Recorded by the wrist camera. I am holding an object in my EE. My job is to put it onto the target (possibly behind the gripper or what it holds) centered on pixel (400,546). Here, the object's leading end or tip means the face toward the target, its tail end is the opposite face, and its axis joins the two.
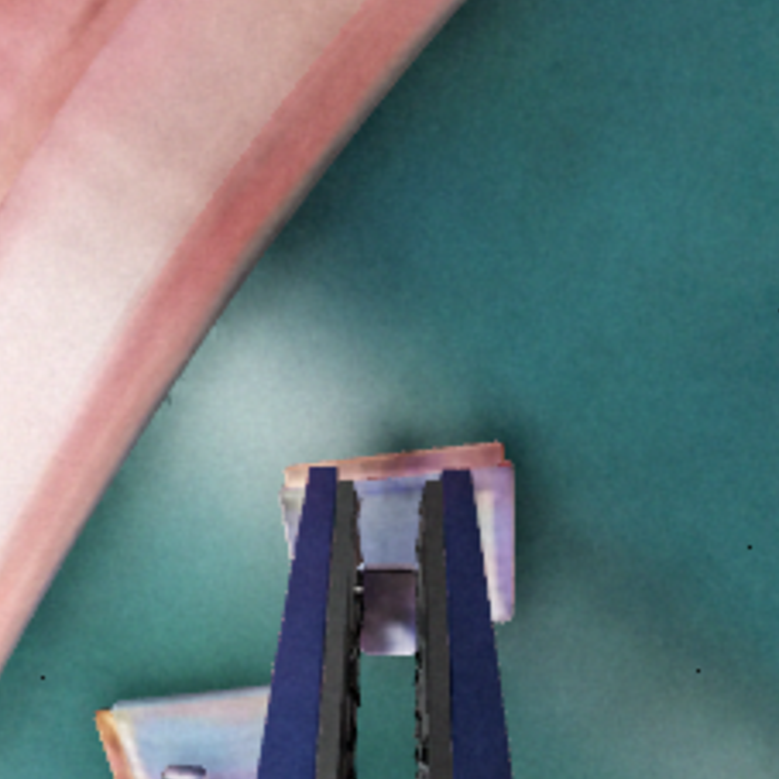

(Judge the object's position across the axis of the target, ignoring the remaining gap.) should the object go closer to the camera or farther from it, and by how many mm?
closer to the camera, 4.5 mm

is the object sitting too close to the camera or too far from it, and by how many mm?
too far from the camera, 4.5 mm

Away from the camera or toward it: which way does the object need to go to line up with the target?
toward

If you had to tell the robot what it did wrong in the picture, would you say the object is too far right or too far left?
I'd say it's too far left.

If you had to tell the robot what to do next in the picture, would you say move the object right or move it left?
I'd say move it right.
